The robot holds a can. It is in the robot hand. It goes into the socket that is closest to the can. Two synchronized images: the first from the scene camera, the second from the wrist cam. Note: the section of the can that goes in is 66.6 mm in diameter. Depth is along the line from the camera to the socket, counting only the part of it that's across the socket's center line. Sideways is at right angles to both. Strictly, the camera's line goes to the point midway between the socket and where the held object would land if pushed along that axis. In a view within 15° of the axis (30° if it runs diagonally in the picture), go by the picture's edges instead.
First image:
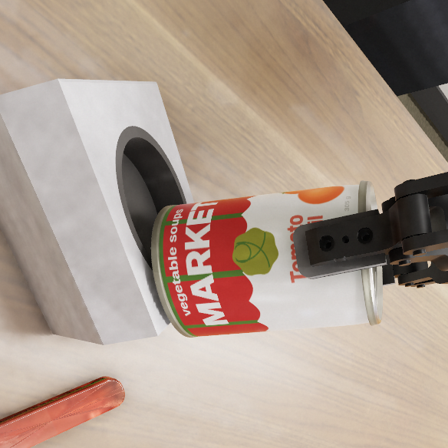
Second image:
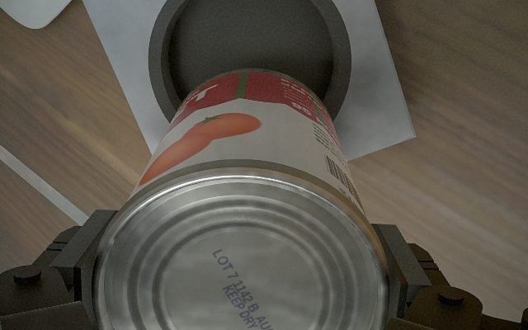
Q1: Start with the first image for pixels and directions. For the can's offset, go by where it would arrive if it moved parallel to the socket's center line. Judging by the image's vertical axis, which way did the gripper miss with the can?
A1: Down
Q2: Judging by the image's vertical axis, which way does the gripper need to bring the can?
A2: Up
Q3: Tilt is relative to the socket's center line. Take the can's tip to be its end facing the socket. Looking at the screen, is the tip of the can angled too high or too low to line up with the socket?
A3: Too high
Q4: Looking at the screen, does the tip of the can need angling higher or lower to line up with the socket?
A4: Lower
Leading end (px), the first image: (182, 273)
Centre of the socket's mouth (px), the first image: (160, 210)
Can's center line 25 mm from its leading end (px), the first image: (227, 269)
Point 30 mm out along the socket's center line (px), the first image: (214, 199)
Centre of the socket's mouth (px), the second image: (249, 67)
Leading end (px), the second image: (252, 152)
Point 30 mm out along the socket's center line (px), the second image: (247, 78)
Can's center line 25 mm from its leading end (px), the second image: (250, 176)
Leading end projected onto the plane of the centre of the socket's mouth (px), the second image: (252, 149)
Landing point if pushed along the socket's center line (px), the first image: (173, 275)
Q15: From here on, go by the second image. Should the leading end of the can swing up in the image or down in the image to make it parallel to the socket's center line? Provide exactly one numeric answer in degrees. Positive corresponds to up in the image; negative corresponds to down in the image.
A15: -5
